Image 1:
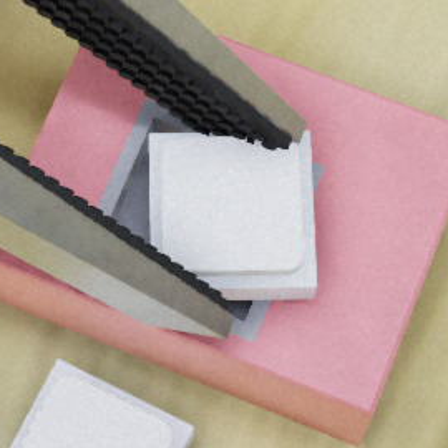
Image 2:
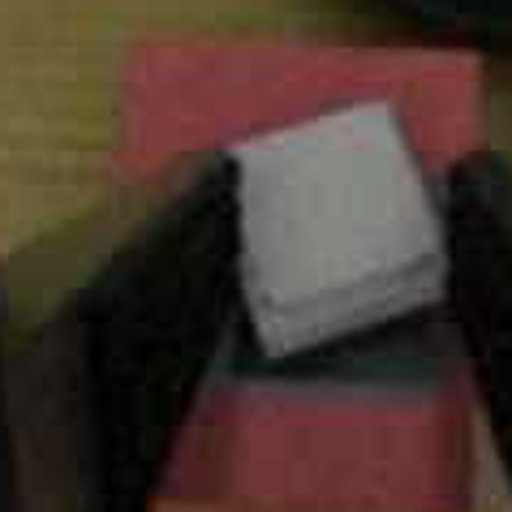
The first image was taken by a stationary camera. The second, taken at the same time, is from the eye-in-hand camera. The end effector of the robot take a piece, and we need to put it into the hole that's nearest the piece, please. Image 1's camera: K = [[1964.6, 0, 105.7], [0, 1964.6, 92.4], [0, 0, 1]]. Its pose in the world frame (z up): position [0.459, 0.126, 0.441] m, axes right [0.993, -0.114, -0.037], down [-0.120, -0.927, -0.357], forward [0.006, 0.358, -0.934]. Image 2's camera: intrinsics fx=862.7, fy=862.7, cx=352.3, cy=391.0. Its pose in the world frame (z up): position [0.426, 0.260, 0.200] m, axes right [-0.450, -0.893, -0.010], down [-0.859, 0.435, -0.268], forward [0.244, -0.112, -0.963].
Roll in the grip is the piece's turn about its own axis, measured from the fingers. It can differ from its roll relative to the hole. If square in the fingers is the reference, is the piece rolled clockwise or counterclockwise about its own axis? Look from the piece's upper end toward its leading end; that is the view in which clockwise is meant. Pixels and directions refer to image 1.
counterclockwise

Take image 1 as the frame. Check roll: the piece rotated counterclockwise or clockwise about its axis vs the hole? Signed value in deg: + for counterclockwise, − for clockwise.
23.4

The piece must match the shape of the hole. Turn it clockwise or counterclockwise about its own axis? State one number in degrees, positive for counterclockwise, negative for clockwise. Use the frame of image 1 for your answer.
-23.4

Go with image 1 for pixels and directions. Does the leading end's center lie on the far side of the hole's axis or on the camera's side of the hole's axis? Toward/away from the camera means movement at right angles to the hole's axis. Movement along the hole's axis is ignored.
camera's side

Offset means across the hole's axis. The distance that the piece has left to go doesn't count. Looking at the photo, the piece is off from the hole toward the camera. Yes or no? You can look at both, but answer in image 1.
Yes

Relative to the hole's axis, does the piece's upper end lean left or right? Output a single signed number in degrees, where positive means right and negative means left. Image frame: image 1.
0.0

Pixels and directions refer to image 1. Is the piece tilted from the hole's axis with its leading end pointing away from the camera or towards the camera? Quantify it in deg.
away, 0.9 degrees

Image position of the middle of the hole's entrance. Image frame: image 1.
[198, 217]

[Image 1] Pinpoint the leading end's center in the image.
[230, 222]

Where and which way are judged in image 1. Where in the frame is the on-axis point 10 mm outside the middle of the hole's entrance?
[198, 201]

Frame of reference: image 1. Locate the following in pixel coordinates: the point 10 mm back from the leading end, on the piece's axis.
[231, 208]

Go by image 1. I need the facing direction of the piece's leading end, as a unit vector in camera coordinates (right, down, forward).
[0.04, 0.34, 0.94]

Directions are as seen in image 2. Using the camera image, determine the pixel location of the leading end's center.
[327, 242]

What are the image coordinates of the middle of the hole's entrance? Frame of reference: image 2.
[331, 283]

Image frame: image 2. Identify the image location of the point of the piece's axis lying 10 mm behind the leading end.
[326, 213]

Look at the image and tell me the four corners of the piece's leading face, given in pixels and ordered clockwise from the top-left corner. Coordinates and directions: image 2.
[205, 191], [383, 132], [454, 295], [267, 361]

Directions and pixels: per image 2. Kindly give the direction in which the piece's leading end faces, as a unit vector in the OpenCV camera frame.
[0.00, 0.27, 0.96]

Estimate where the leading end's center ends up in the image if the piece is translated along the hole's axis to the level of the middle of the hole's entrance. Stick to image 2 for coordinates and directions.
[328, 246]

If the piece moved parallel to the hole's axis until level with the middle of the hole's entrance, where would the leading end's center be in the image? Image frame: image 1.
[230, 225]
